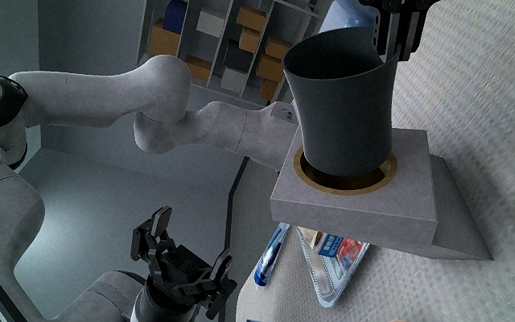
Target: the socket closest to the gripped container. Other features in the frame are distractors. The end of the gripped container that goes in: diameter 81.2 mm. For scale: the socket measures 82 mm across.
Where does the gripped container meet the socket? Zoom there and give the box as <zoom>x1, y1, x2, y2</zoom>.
<zoom>170, 0, 440, 270</zoom>
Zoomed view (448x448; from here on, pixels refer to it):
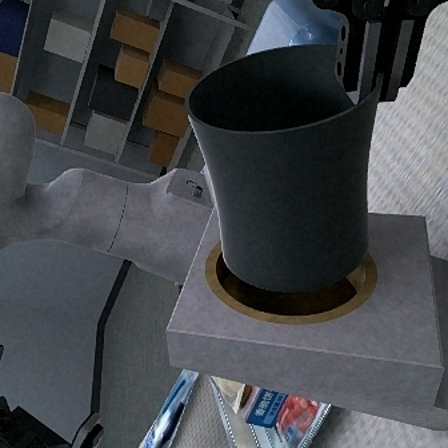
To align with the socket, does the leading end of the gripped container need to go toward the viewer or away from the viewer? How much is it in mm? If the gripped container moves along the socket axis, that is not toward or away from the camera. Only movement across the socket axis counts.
toward, 10.3 mm
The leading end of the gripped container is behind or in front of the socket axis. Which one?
behind
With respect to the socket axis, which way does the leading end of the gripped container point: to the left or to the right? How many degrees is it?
right, 6 deg
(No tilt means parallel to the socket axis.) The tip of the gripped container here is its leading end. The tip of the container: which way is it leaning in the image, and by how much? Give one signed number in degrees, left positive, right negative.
-6°
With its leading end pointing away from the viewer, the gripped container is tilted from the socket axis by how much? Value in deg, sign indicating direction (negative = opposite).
4
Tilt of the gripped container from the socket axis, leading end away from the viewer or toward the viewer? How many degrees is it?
away, 4 deg
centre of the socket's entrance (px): [288, 266]
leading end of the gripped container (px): [293, 244]
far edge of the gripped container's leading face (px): [295, 203]
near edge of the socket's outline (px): [285, 315]
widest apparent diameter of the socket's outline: 149 px
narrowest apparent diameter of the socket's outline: 89 px
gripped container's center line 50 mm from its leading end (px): [286, 170]
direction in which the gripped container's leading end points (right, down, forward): [0.23, 0.74, 0.63]
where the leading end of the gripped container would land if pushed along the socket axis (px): [292, 256]
